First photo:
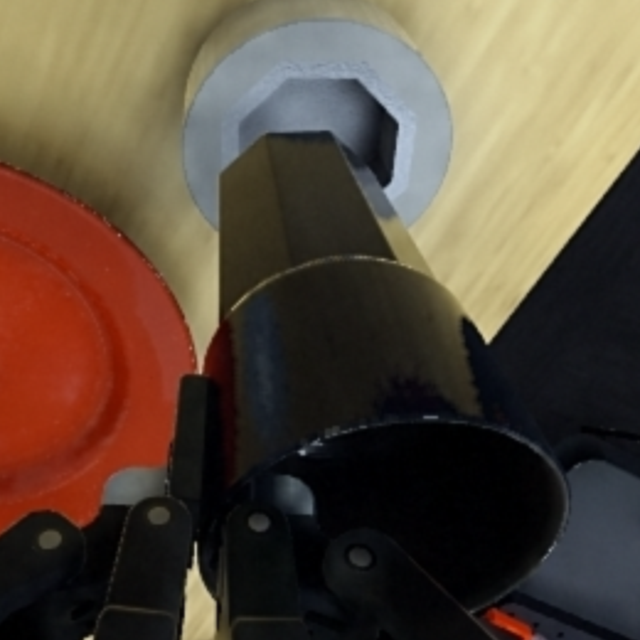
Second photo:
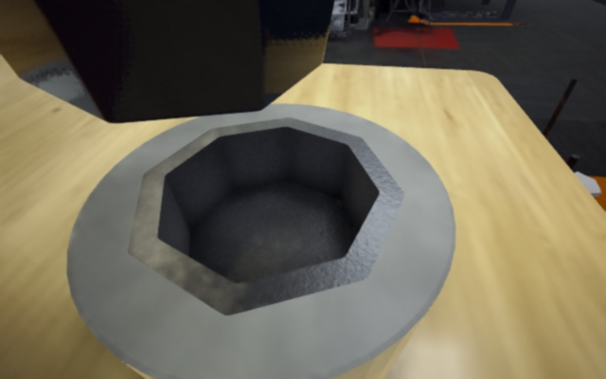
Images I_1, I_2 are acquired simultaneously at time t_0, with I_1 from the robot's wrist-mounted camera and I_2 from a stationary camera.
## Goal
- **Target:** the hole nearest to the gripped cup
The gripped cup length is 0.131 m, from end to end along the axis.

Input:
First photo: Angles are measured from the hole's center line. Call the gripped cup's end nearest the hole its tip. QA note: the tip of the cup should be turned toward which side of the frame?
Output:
Right

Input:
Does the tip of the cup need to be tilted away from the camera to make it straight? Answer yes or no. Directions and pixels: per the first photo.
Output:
yes

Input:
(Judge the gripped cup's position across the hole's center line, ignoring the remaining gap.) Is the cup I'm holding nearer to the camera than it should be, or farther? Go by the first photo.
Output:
It's nearer than it should be.
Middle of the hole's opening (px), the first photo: (317, 153)
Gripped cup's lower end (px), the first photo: (293, 196)
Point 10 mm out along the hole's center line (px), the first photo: (320, 164)
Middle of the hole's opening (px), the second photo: (268, 183)
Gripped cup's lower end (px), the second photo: (188, 49)
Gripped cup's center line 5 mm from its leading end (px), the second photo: (182, 22)
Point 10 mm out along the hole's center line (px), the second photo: (265, 156)
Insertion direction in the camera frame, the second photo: [0.01, 0.73, 0.68]
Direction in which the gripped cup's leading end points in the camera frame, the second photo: [-0.07, 0.68, 0.73]
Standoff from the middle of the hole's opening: 38.2 mm
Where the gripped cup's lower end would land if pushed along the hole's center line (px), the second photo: (225, 188)
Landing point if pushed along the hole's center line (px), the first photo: (284, 149)

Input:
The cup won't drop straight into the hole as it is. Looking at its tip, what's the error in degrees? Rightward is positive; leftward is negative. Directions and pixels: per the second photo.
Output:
-4°
